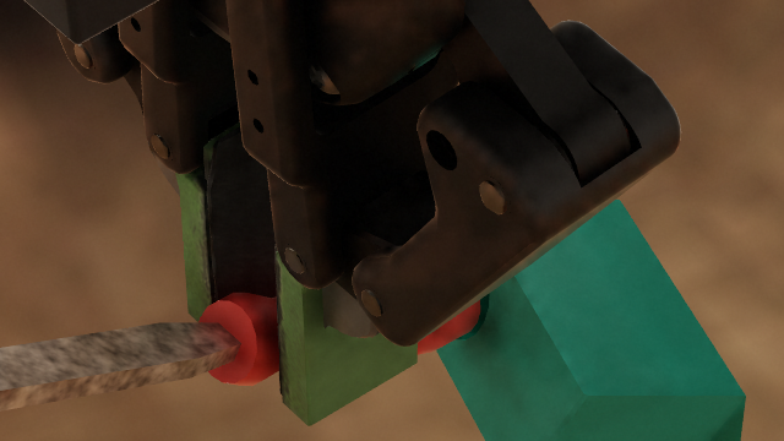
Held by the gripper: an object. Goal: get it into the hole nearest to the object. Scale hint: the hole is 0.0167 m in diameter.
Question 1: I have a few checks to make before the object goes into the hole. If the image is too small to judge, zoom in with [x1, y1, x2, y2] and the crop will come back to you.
[380, 220, 600, 440]
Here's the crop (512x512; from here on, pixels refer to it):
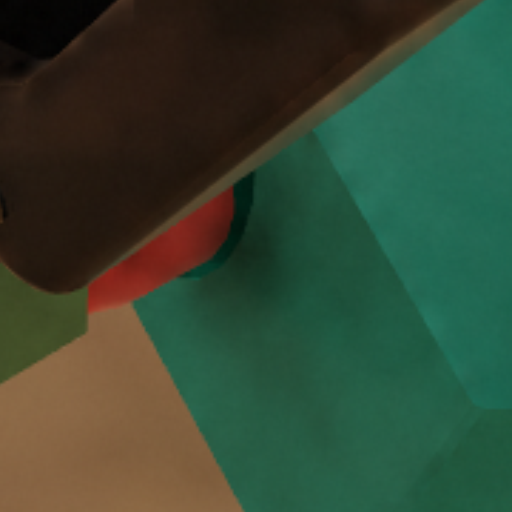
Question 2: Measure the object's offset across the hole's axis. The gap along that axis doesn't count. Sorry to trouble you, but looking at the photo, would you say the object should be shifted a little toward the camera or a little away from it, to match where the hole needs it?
away
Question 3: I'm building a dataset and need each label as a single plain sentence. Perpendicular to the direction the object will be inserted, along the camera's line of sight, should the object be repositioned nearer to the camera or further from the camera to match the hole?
It should be repositioned further from the camera.
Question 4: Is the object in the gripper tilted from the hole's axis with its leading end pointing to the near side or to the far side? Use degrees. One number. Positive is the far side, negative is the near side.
14
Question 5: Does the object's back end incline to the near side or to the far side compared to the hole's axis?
near side
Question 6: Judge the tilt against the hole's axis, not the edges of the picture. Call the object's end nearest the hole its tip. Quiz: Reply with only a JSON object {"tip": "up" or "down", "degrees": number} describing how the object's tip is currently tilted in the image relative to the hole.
{"tip": "up", "degrees": 7}
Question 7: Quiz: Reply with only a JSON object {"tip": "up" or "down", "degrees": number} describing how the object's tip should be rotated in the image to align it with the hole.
{"tip": "down", "degrees": 7}
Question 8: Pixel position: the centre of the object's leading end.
(175,195)
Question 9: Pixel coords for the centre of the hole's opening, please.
(190,175)
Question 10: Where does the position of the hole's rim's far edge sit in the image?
(126,173)
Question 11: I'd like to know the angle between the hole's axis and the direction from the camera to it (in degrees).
52 deg
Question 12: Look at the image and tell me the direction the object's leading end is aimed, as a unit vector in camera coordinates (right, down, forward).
[0.63, -0.07, 0.77]
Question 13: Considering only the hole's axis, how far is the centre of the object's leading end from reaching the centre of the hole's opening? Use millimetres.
4.2 mm
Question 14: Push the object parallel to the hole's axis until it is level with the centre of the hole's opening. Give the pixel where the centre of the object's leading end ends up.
(216,196)
